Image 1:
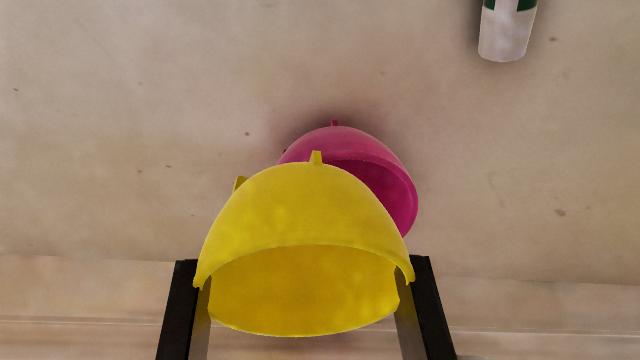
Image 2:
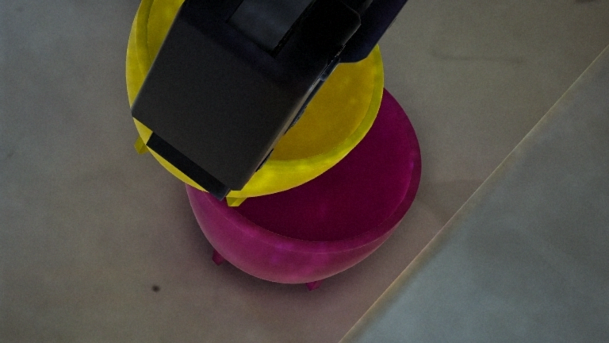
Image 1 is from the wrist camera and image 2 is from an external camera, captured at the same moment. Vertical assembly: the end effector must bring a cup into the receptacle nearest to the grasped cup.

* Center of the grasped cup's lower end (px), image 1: (301, 197)
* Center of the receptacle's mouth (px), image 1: (340, 217)
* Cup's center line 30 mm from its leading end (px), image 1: (305, 283)
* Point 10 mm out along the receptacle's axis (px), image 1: (344, 237)
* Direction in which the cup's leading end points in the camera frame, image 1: [-0.06, -0.76, 0.65]
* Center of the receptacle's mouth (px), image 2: (305, 145)
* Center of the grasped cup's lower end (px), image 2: (214, 123)
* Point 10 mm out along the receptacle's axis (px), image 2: (315, 122)
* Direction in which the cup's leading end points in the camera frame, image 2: [-0.36, 0.45, 0.82]
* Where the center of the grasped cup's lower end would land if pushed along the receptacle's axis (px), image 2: (206, 146)
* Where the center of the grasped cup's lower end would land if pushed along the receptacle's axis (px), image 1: (300, 178)

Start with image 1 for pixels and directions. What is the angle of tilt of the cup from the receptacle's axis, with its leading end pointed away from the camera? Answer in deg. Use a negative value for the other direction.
-10

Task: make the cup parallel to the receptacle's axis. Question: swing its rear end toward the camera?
Yes

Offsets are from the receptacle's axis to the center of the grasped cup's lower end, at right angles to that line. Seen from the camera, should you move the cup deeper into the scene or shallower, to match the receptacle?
Deeper

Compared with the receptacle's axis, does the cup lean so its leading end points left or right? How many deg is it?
Right, 1°

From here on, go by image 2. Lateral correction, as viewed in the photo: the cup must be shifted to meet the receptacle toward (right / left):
Right

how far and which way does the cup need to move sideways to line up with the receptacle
22.6 mm right

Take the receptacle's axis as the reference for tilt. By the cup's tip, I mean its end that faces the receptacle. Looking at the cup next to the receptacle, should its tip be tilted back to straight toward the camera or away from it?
Its tip should be tilted back toward the camera.
